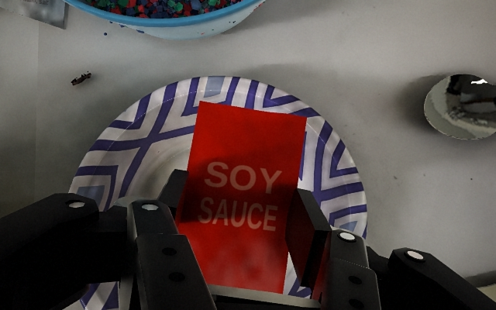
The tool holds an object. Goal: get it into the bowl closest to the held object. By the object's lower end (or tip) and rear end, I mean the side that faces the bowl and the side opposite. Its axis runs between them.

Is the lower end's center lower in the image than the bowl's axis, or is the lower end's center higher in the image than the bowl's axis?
higher
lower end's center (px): (237, 206)
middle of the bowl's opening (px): (214, 216)
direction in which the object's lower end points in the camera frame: [-0.13, 0.19, 0.97]
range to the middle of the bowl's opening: 19.4 cm

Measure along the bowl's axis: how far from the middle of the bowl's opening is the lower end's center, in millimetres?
Hard to tell from nearly end-on: probably 26 to 46 mm. A look from the side would settle it.
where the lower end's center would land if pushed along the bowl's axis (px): (238, 213)
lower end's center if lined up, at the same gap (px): (208, 210)
